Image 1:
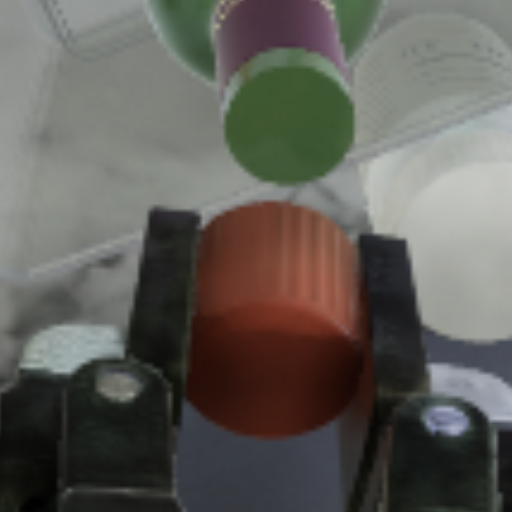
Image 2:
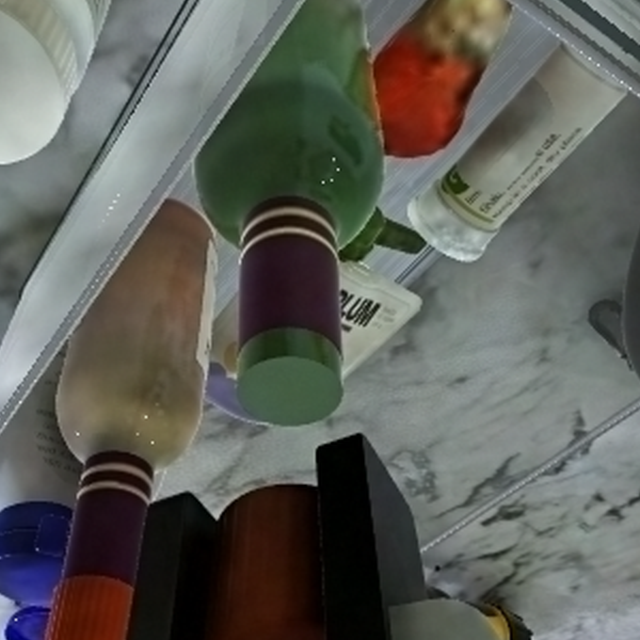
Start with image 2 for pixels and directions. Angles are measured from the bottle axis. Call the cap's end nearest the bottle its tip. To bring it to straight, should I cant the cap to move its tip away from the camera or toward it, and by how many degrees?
Tip toward the camera, 8°
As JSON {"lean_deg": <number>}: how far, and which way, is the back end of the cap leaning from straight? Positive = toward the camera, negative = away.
{"lean_deg": 8}
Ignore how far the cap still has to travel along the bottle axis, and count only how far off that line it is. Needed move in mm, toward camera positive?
-7.9 mm
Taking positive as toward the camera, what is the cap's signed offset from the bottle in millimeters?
+7.9 mm
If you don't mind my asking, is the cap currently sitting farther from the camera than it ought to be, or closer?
closer
